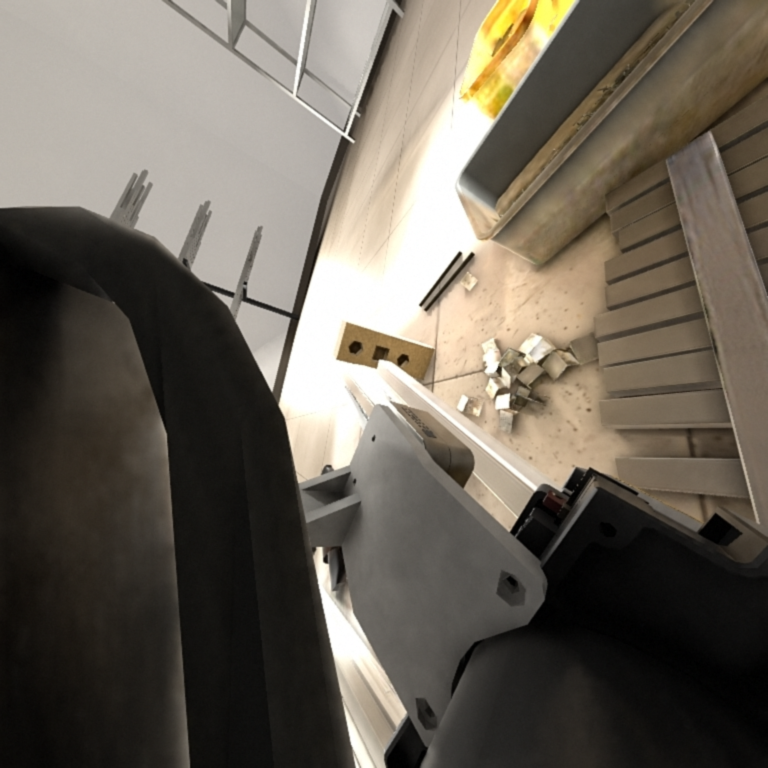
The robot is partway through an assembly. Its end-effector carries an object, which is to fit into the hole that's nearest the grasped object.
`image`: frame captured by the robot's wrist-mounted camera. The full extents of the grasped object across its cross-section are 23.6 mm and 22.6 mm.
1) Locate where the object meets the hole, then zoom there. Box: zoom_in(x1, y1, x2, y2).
zoom_in(330, 320, 430, 420)
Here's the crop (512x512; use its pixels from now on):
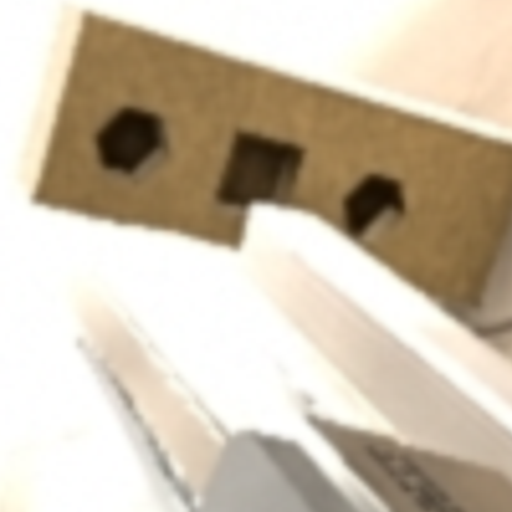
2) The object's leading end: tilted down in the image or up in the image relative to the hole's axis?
down
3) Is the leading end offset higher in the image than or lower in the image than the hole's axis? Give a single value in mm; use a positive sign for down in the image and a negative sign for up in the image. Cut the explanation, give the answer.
13.9
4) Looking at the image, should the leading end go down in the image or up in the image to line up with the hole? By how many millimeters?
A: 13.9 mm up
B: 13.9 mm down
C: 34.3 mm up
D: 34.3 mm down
A
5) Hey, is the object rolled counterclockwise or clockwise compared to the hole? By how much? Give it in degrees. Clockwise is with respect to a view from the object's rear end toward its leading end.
1.6° counterclockwise
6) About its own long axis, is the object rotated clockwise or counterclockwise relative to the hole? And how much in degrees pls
1.6° counterclockwise
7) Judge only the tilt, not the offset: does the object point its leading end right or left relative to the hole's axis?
right
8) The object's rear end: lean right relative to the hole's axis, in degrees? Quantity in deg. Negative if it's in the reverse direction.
-3.8
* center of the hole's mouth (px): [259, 178]
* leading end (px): [274, 244]
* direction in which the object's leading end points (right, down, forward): [-0.30, -0.32, 0.90]
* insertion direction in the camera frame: [-0.36, -0.35, 0.86]
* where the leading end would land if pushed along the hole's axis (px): [241, 217]
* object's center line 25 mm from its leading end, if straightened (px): [303, 267]
